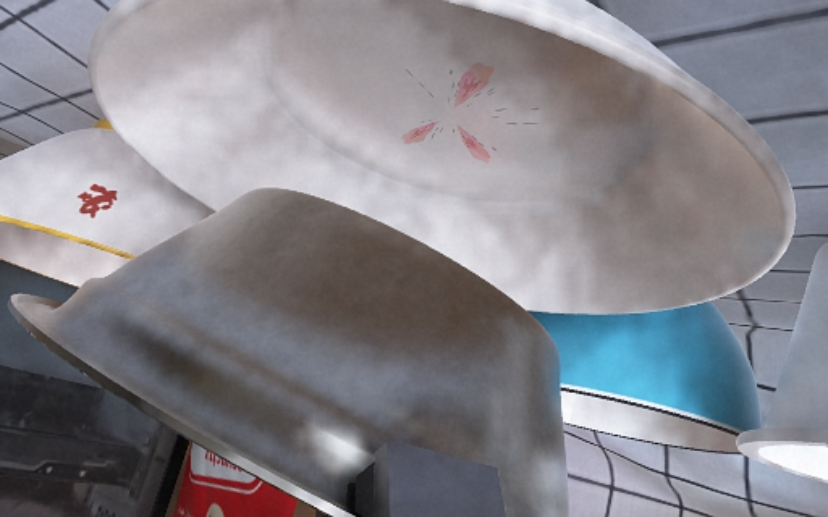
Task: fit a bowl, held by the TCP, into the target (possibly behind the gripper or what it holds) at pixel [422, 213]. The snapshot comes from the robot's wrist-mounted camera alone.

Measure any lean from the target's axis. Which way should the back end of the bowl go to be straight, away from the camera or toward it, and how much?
Toward the camera, 3.0 degrees.

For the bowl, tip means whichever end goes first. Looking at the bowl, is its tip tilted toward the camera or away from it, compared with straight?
toward

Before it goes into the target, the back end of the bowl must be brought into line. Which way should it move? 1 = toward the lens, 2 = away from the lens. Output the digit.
1

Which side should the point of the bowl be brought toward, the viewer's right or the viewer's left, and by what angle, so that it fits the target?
The viewer's left, 12.8°

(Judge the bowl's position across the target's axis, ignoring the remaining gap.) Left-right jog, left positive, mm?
-0.8 mm

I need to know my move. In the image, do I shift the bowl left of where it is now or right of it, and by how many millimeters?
Right of it, 0.8 mm

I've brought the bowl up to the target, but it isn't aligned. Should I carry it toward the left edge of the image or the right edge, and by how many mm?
The right edge, 0.8 mm

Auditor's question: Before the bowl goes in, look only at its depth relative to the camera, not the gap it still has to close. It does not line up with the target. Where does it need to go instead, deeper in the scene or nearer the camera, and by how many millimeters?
Nearer the camera, 9.1 mm

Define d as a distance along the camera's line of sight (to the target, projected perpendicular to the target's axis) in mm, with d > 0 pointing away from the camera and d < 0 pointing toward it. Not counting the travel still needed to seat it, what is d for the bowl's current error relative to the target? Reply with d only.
9.1
